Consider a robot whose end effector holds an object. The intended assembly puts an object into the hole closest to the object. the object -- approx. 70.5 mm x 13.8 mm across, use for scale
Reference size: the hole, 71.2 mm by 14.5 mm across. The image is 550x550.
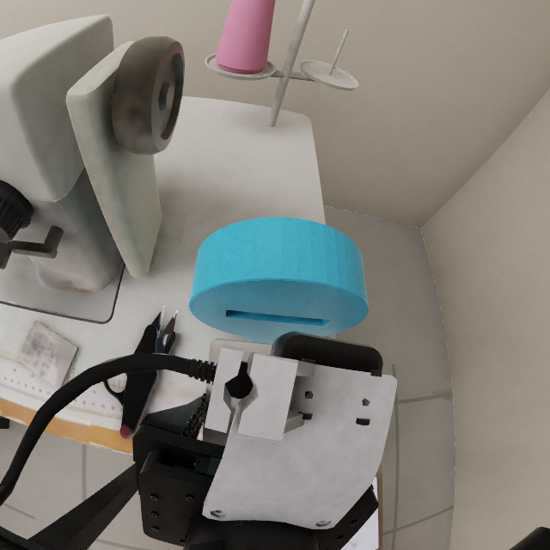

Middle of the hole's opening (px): [278, 318]
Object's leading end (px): [259, 343]
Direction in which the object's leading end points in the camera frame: [0.07, -0.95, 0.30]
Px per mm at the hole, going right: 1.5
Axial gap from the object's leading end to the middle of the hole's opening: 13.7 mm
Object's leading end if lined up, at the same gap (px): [277, 338]
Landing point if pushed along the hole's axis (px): [260, 325]
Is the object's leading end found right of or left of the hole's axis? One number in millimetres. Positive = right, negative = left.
-12.1
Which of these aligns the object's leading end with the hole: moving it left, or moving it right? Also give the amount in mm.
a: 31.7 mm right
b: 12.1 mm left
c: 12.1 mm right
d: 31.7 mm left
c
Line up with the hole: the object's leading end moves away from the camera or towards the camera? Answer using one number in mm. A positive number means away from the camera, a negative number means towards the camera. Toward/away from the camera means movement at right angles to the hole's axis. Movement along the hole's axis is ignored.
-17.2
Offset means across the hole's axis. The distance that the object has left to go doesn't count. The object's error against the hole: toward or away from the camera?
Away
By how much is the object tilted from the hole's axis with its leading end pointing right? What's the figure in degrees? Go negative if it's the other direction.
+2
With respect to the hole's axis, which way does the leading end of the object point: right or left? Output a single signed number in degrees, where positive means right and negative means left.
+2
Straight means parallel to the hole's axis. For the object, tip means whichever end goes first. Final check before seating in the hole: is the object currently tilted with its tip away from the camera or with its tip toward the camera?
It is tilted with its tip 10° toward the camera.
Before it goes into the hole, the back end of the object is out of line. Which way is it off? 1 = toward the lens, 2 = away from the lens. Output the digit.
2
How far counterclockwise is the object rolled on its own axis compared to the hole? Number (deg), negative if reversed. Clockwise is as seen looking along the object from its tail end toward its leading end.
+2
